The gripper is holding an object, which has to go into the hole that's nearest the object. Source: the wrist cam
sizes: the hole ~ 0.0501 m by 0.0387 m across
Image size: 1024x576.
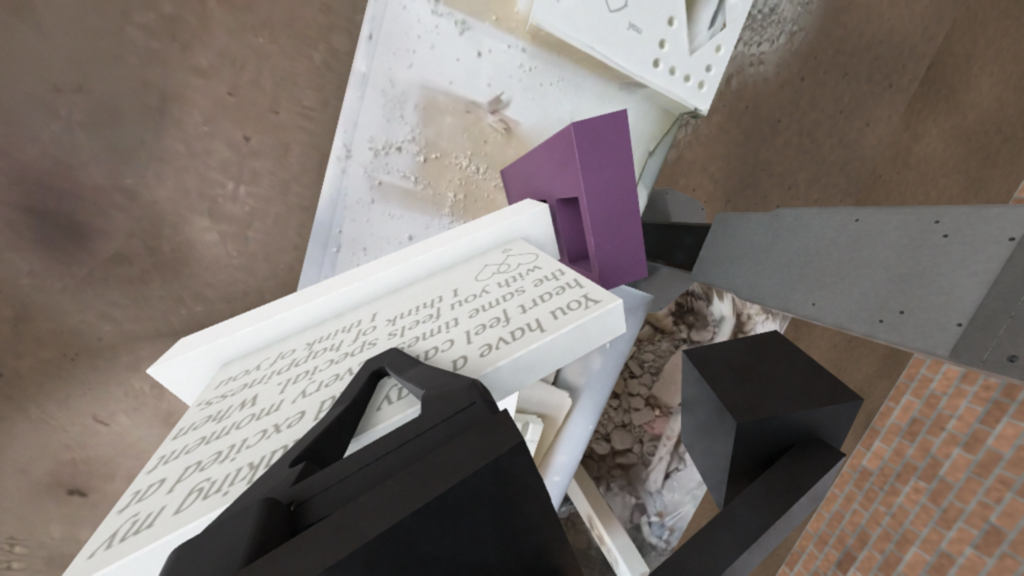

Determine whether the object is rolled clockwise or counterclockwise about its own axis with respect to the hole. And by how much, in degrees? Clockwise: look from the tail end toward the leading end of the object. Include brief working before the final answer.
Across its leading end, its midline runs from (538, 200) to (550, 253)
Matched to the hole, that would run from (535, 200) to (553, 254)
So it's rolled about 11° clockwise
Final answer: 11° clockwise

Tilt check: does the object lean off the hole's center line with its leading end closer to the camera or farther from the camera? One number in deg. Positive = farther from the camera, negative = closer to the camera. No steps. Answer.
5

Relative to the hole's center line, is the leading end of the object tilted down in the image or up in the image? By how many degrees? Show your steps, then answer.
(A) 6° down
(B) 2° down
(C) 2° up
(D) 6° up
Leading end at (544, 228)
50 mm back along its center line: (489, 251)
If it were straight, that would be at (486, 245)
The difference has a component of 6.7 px down in the image
At about 1.28 px/mm, that's 6.7 / 1.28 = 5.2 mm
Its tail end leans asin(5.2 / 50) = 6° that way, so its leading end points up in the image
Final answer: D

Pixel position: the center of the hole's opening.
(545, 229)

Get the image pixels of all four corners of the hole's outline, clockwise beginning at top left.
(532, 200), (546, 199), (559, 259), (544, 253)

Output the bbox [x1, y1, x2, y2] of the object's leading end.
[528, 197, 561, 259]

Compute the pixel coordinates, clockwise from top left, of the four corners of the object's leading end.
(528, 197), (548, 203), (561, 259), (541, 247)

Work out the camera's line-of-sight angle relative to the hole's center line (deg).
73

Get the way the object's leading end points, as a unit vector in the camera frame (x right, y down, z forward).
[0.89, -0.42, 0.21]

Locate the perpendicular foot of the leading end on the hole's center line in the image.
(539, 230)

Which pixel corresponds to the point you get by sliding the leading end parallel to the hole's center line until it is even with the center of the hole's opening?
(551, 226)
